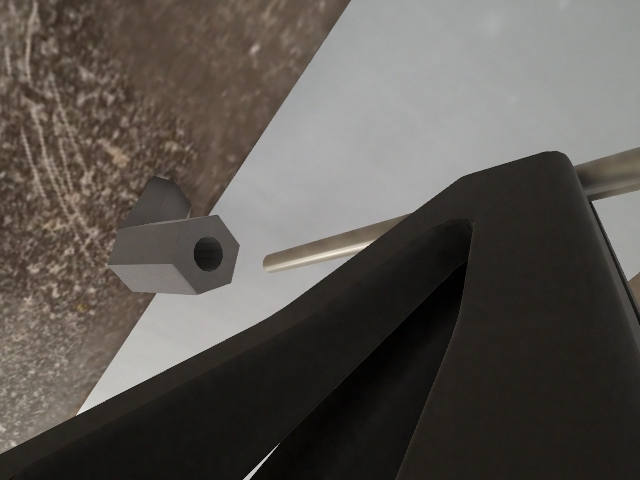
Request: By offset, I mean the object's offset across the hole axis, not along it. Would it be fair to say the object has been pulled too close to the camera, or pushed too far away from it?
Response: pulled
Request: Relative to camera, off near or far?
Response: Near
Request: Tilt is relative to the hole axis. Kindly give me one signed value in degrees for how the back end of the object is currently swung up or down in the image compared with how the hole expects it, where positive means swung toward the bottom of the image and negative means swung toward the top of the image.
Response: -8°
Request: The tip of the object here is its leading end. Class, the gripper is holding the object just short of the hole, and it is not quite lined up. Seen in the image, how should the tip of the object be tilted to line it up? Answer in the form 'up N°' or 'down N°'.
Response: up 8°
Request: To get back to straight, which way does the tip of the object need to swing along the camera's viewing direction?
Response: Toward the camera
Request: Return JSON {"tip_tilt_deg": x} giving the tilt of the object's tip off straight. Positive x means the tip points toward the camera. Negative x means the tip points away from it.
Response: {"tip_tilt_deg": -11}
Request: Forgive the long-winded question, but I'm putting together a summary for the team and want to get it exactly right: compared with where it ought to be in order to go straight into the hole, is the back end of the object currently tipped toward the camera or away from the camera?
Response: Toward
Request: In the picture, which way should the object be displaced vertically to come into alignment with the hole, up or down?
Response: Up
